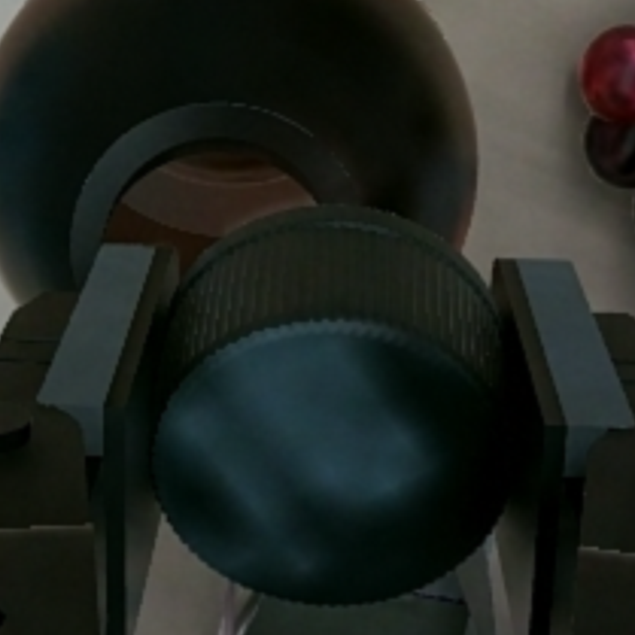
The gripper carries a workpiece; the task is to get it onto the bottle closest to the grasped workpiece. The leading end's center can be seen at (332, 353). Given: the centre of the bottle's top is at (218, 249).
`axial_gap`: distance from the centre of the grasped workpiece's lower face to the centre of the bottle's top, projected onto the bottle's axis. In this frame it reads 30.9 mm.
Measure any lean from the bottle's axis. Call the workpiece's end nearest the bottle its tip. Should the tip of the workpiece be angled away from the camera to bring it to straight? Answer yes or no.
yes

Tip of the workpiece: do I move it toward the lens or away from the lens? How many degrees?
Away from the lens, 13°

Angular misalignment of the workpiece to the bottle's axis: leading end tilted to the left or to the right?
right

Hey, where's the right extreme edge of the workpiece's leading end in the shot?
(505, 353)

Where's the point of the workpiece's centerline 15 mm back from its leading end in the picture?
(330, 455)

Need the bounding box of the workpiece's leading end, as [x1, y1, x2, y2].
[162, 203, 505, 489]

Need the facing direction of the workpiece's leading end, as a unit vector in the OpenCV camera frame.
[0.06, -0.47, 0.88]

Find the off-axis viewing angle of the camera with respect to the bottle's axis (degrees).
17°

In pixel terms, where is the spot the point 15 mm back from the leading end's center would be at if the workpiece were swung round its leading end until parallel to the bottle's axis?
(341, 418)

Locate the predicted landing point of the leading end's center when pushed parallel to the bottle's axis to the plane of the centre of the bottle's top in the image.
(318, 252)

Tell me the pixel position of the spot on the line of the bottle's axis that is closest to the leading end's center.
(212, 350)
